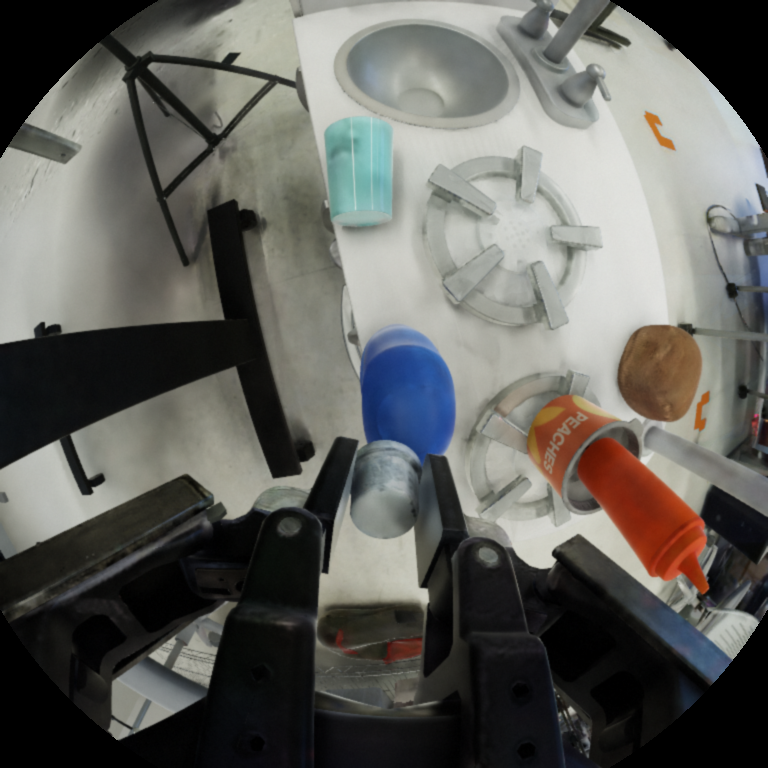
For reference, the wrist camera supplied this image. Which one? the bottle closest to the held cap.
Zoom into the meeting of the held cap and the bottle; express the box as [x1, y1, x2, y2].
[330, 390, 480, 540]
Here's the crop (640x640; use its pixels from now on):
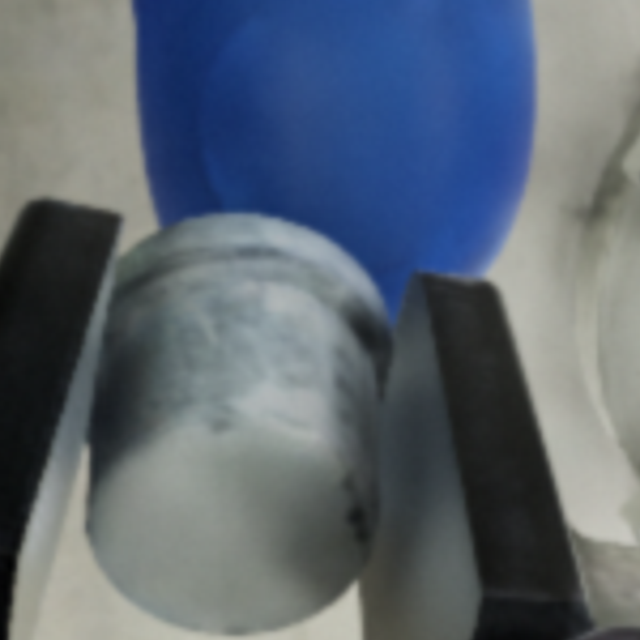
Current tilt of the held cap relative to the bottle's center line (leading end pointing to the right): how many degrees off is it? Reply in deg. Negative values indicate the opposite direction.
2.0
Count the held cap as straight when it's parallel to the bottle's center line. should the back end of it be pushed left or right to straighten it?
right
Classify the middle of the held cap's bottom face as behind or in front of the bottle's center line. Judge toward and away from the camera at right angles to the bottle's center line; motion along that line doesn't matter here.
behind
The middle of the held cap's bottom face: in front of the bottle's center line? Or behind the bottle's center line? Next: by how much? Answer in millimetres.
behind, 8.3 mm
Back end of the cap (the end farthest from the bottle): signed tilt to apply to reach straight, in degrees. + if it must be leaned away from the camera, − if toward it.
-1.6°
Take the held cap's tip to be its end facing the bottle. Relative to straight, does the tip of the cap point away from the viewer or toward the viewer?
toward
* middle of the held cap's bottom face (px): [236, 352]
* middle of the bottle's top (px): [357, 194]
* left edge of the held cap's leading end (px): [83, 369]
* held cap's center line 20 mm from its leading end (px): [232, 497]
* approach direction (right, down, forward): [-0.01, -0.20, 0.98]
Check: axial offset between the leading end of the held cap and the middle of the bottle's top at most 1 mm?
no
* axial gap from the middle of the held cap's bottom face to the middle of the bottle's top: 9.9 mm
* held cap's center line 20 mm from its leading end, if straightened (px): [241, 489]
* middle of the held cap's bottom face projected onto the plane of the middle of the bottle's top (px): [234, 300]
